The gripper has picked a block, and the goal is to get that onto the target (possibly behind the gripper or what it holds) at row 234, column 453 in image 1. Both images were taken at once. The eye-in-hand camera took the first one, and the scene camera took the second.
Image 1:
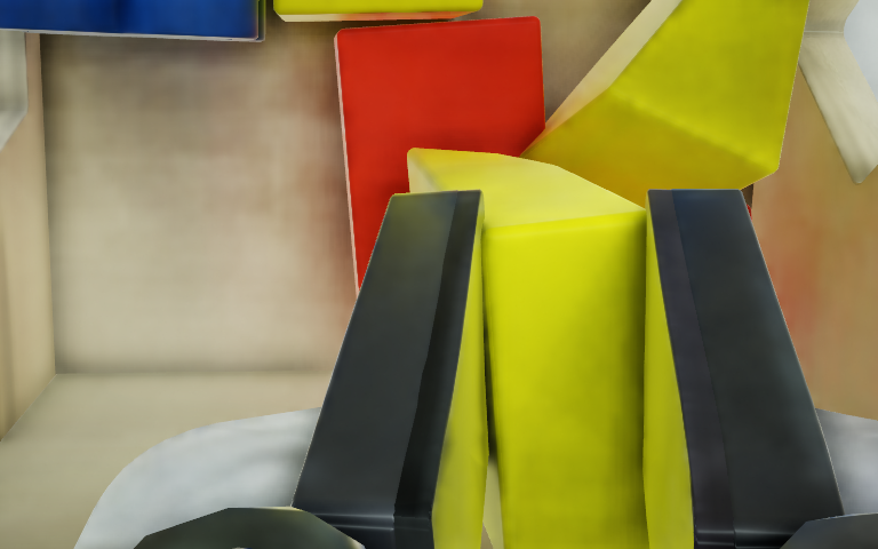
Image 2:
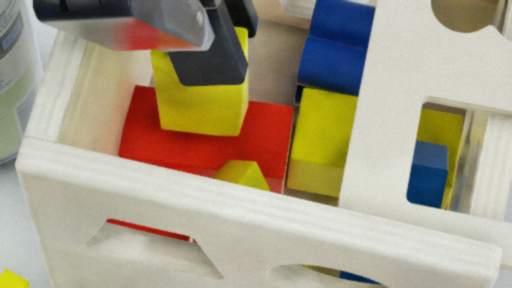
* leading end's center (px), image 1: [466, 252]
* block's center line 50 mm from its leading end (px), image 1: [555, 365]
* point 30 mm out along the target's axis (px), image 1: [486, 277]
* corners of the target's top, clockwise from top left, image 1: [334, 28], [542, 14], [561, 419], [370, 440]
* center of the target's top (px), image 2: [206, 130]
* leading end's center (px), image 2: [204, 116]
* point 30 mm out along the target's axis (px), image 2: [206, 94]
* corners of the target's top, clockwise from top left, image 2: [130, 82], [294, 105], [284, 178], [117, 155]
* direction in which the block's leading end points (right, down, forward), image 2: [-0.01, 0.38, 0.92]
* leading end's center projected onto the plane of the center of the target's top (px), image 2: [204, 130]
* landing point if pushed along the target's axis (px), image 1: [455, 237]
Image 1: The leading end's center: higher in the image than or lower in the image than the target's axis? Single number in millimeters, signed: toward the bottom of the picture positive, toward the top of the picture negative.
0.6
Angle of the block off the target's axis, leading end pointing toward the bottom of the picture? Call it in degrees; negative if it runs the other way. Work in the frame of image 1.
-0.6
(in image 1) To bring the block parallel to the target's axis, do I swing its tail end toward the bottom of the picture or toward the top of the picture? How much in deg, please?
up, 0.6°
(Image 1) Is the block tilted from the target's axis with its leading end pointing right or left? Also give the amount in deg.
left, 0.9°
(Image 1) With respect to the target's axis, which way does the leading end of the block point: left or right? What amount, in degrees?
left, 0.9°
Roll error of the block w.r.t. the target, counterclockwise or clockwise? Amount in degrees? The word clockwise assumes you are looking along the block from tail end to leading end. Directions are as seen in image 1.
counterclockwise, 1.0°
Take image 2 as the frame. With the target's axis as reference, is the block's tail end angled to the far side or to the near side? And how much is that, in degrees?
near side, 0.8°
